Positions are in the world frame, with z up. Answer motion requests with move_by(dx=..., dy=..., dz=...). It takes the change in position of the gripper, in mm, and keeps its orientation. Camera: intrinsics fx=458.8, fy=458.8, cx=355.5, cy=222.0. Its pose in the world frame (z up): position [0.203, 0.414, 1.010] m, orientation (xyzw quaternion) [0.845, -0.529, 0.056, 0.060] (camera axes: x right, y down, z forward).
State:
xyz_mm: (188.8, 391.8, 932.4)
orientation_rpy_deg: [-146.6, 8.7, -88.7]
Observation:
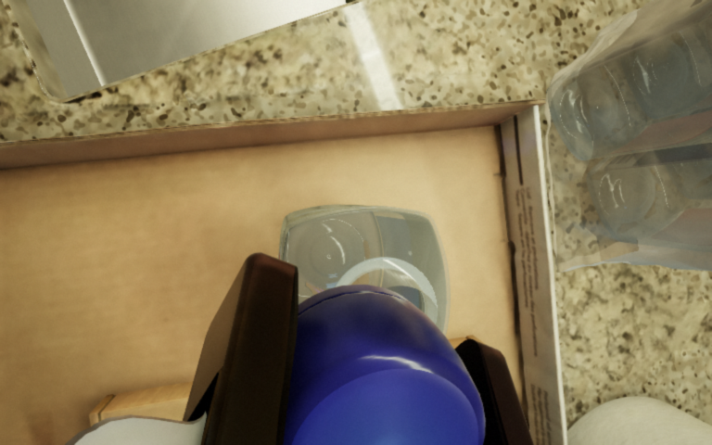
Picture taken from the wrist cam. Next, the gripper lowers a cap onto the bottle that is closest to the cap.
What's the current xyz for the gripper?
(188.8, 391.8, 932.4)
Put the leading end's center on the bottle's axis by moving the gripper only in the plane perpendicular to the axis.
move_by(dx=3.4, dy=-18.4, dz=0.0)
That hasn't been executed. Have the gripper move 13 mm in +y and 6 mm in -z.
move_by(dx=0.0, dy=13.0, dz=-6.0)
